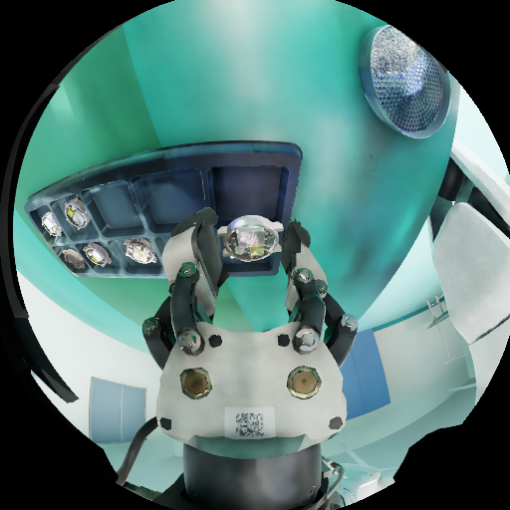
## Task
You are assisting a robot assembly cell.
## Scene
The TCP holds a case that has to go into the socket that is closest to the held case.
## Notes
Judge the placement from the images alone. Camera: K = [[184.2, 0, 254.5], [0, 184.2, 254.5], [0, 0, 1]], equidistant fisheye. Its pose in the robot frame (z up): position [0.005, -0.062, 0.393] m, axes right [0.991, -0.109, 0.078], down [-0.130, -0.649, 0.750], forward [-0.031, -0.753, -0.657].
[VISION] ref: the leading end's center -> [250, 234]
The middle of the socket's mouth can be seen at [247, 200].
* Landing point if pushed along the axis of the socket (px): [248, 205]
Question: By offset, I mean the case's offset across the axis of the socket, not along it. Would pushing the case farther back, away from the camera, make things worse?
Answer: Yes
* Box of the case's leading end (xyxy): [224, 213, 276, 251]
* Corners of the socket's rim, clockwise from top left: [207, 167], [289, 167], [279, 228], [214, 230]
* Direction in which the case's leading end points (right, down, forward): [-0.07, -0.76, 0.65]
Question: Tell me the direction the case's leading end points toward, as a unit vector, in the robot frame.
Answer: [0.01, 0.01, -1.00]
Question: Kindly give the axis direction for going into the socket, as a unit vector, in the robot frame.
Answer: [0.00, 0.00, -1.00]
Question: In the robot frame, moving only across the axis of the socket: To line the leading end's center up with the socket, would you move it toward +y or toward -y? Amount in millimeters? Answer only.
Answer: +y, 5 mm
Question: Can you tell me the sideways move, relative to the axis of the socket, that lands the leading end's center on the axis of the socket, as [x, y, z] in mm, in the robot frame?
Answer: [0.6, 4.8, 0.0]
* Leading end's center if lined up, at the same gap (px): [250, 229]
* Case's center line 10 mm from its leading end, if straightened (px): [251, 244]
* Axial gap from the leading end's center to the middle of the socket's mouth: 37 mm
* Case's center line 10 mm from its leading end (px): [251, 244]
